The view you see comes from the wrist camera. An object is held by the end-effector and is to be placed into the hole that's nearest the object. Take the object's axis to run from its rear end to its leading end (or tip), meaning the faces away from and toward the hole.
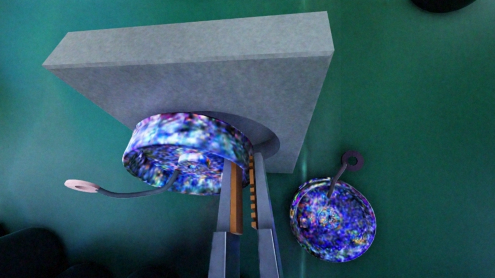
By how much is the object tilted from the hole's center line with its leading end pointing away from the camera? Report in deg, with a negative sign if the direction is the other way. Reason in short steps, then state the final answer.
If it were straight, the object would be seen about 69° from end-on
It's seen about 60° from end-on
Its rear end leans 69 - 60 = 9° toward the camera, so its leading end points away from the camera
Answer: 9
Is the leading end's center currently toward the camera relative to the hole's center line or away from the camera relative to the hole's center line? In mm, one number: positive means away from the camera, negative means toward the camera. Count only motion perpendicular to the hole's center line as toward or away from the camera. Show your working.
Leading end at (197, 148), hole at (222, 144)
Gap along the axis ≈ 6.3 mm
Pushed straight in, it lands at (199, 139)
Its miss has a component of 0.7 px toward the camera
Scale that way ≈ 0.59 px/mm
Offset = 0.7 / 0.59 = 1.2 mm
Answer: -1.2
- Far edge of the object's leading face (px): (195, 170)
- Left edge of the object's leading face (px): (137, 138)
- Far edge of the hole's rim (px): (216, 161)
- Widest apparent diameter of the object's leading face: 117 px
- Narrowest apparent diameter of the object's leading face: 58 px
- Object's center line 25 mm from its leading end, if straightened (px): (189, 186)
